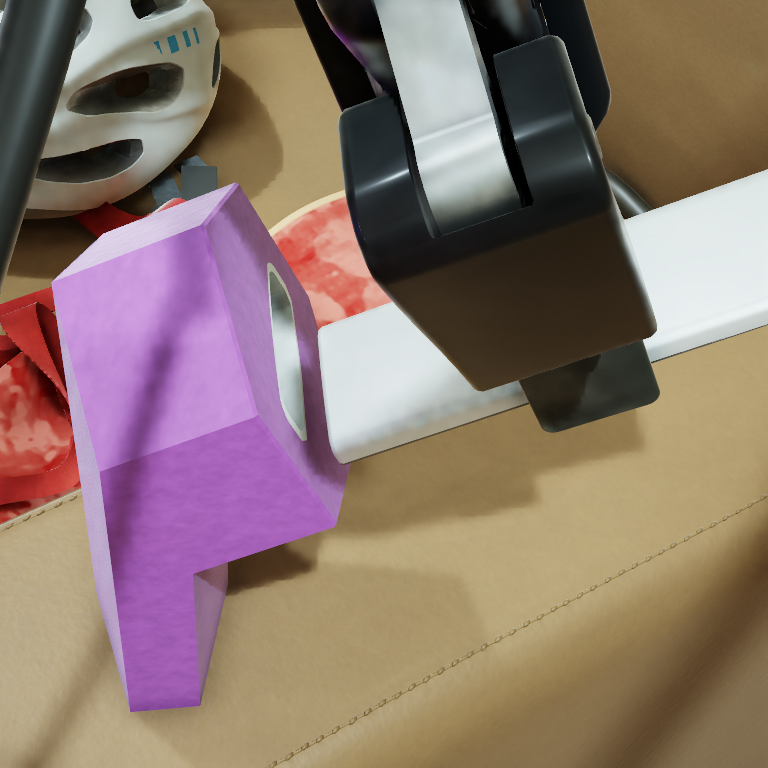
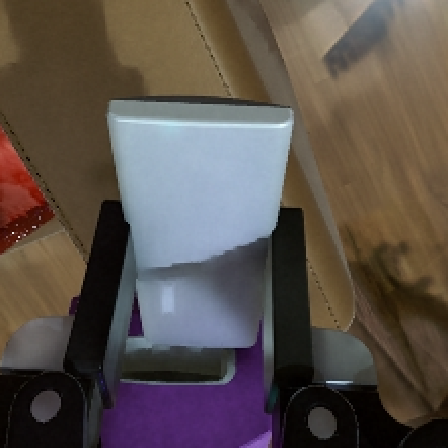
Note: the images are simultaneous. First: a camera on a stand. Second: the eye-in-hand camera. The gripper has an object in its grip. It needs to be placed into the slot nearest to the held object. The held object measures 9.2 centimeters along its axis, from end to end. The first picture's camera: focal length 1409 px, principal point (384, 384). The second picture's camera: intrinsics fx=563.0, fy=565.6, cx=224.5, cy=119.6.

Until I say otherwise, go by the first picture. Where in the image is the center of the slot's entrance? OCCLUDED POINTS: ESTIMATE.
(286, 348)

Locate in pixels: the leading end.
(327, 395)

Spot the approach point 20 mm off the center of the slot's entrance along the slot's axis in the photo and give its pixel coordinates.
(382, 314)

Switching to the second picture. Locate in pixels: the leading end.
(200, 335)

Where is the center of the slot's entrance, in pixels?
(163, 359)

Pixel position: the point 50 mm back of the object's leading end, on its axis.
(200, 240)

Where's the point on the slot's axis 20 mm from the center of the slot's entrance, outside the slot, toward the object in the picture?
(159, 328)

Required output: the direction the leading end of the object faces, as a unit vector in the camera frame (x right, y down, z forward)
[-0.03, 0.70, 0.71]

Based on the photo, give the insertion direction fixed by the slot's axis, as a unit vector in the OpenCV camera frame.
[-0.02, 0.70, 0.71]

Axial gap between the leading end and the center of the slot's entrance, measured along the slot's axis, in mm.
5.5 mm

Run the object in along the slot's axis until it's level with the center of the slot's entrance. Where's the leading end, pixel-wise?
(200, 343)

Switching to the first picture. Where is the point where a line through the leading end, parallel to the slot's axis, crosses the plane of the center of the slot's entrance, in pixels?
(301, 404)

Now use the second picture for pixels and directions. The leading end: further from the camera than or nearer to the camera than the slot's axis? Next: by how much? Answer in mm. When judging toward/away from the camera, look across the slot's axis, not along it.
Further, 3.2 mm

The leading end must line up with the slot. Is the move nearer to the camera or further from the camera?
Nearer

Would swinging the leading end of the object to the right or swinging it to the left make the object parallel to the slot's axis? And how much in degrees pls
Right, 1°

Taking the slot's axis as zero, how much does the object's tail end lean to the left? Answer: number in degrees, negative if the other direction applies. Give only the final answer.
-1

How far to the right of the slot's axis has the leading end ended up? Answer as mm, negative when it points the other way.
11.2

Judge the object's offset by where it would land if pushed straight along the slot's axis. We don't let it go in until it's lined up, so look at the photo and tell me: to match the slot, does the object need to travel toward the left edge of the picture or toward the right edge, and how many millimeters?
Toward the left edge, 11.2 mm

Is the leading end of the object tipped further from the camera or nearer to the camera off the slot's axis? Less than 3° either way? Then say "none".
none
